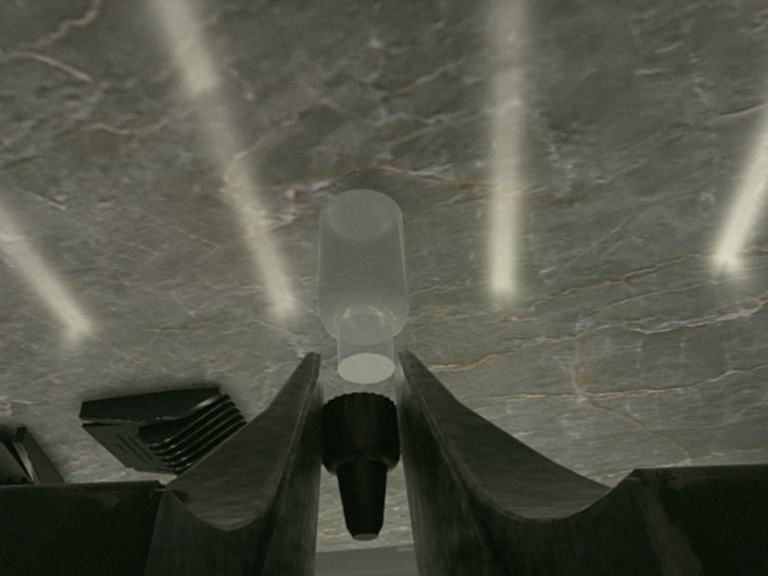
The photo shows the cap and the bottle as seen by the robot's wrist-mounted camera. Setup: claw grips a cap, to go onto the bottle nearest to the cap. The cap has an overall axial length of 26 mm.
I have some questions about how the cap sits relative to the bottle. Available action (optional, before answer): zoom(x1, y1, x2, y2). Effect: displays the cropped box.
zoom(210, 306, 480, 576)
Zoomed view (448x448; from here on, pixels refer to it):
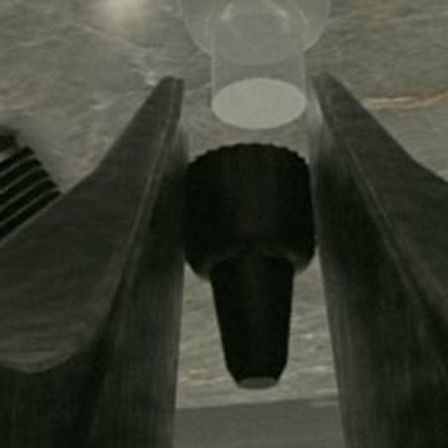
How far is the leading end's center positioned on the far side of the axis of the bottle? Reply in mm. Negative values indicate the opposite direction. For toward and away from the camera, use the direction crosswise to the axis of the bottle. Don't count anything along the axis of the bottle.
3.4
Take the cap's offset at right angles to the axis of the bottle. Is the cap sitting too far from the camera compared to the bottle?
Yes
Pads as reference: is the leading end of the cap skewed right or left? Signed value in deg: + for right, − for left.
-1
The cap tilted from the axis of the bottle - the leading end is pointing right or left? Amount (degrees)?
Left, 1 degree
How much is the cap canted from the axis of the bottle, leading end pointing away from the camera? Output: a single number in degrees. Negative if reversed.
-2
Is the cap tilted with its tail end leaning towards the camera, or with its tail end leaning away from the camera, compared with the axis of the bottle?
Away
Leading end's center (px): (246, 171)
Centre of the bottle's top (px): (259, 104)
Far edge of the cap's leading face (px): (247, 198)
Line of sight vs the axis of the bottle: 58 degrees
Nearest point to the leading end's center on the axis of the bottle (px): (260, 157)
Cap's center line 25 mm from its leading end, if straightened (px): (252, 376)
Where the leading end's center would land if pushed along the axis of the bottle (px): (245, 119)
